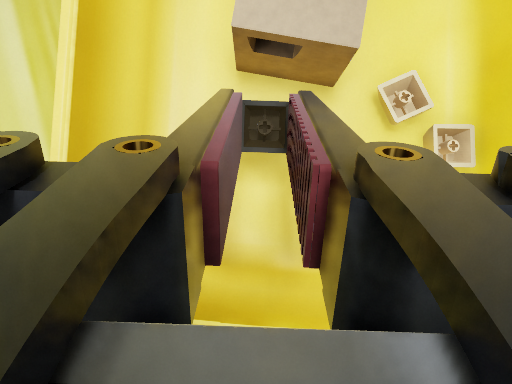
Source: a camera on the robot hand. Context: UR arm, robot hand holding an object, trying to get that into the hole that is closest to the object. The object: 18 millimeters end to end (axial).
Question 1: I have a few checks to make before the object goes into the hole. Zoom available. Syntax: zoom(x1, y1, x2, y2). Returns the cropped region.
zoom(170, 0, 370, 200)
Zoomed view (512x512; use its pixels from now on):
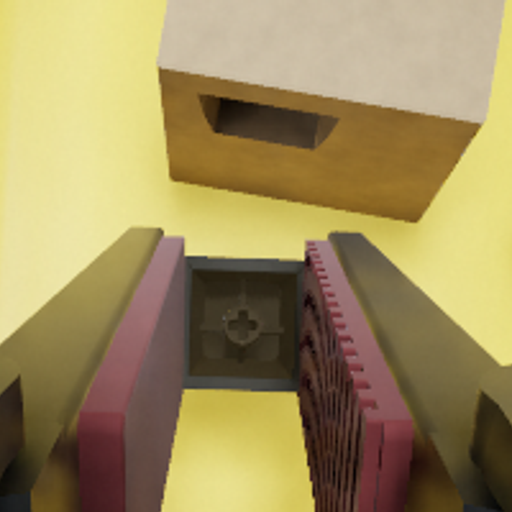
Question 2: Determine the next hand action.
Swing the object's rear end 8 degrees left and 5 degrees towards the camera, pivoting on its leading end. Shift the object 0.6 mm away from the camera. Then push it straight in.
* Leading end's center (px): (244,263)
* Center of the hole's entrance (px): (266,124)
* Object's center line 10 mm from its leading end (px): (241,334)
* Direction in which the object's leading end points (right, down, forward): [0.03, -1.00, -0.03]
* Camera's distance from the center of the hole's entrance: 14.2 cm
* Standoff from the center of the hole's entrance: 20.6 mm
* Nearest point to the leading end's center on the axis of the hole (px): (241,264)
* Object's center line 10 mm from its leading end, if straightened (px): (232,332)
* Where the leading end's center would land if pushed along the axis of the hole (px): (268,122)
